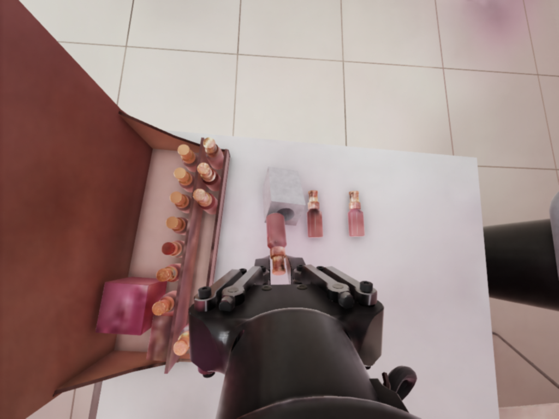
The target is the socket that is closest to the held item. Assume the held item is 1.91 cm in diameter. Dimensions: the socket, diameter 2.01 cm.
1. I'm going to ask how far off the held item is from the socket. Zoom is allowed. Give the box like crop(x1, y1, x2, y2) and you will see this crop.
crop(220, 180, 340, 300)
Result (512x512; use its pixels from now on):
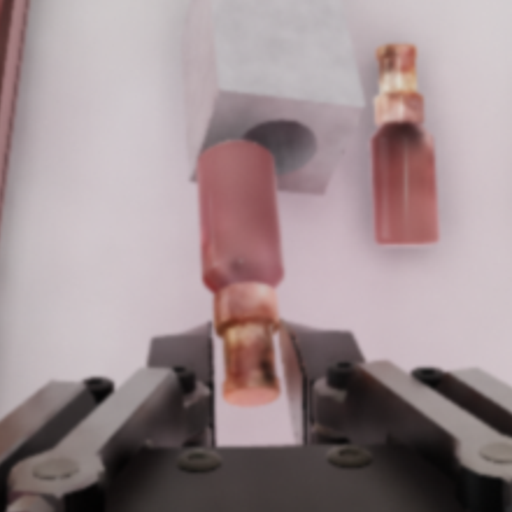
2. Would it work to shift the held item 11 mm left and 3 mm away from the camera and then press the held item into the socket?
No. That move goes the wrong way. Tilt the held item's tail end 10.6° towards the camera, pivoting on its leading end. Shift the held item 11 mm right and 3 mm away from the camera. Then guide it straight in.
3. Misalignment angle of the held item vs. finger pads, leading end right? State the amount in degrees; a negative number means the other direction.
-1.7
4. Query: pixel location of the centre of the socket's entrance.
(277, 148)
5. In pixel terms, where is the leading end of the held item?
(235, 158)
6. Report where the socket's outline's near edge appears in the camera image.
(274, 120)
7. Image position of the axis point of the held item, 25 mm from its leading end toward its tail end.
(241, 250)
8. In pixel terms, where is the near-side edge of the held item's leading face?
(231, 137)
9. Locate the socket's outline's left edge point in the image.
(236, 152)
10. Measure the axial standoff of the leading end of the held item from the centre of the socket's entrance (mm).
4
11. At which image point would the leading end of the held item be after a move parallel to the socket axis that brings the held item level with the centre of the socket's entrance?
(233, 145)
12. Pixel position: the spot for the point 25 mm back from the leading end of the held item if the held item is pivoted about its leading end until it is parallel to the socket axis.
(243, 240)
